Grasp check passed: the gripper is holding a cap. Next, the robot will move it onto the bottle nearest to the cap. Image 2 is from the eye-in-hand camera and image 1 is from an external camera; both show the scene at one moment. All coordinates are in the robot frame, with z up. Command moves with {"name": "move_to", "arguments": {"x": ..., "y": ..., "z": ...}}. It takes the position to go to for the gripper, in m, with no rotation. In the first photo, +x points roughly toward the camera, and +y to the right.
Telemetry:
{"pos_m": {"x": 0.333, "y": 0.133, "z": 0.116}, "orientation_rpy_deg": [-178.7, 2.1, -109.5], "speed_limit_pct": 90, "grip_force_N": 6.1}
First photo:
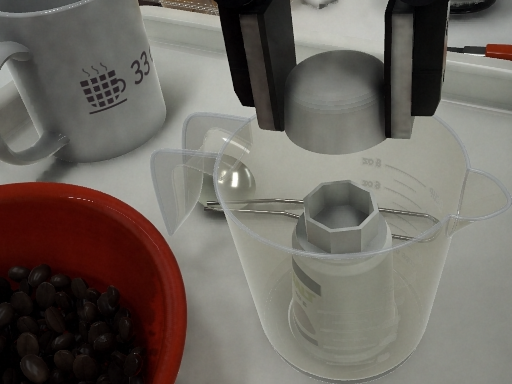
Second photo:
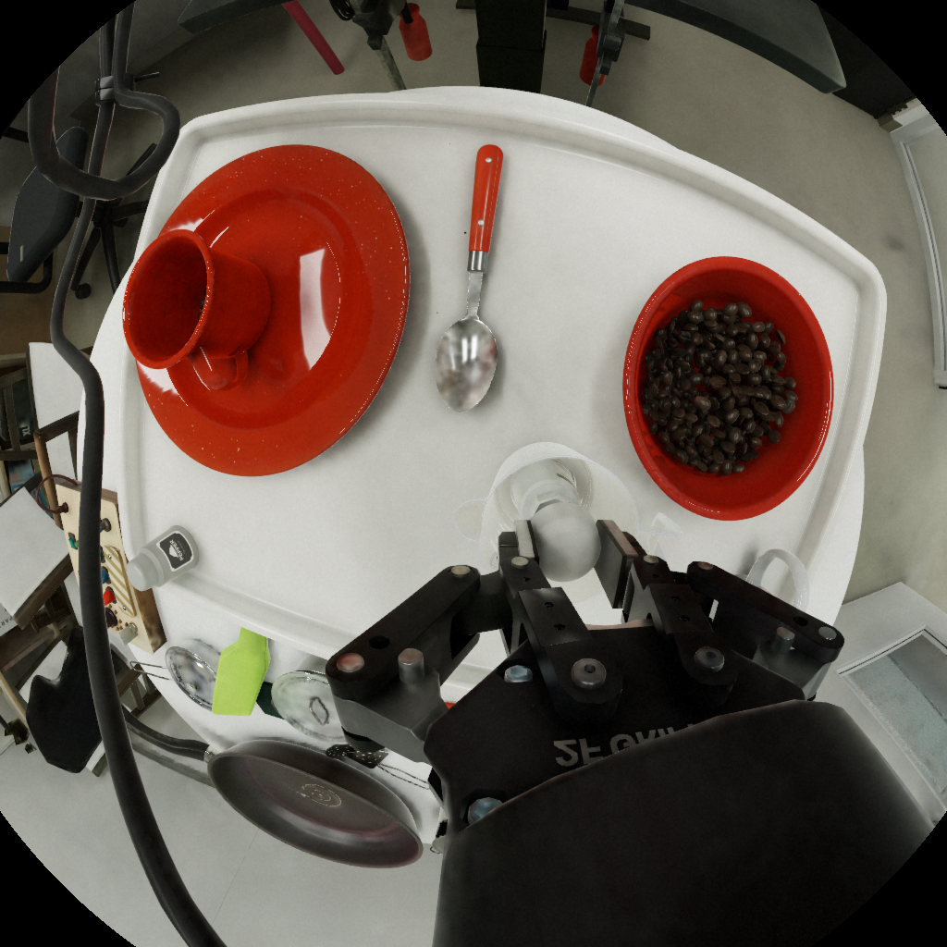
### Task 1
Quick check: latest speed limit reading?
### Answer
90%
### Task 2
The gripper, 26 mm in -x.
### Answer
{"name": "move_to", "arguments": {"x": 0.307, "y": 0.133, "z": 0.116}}
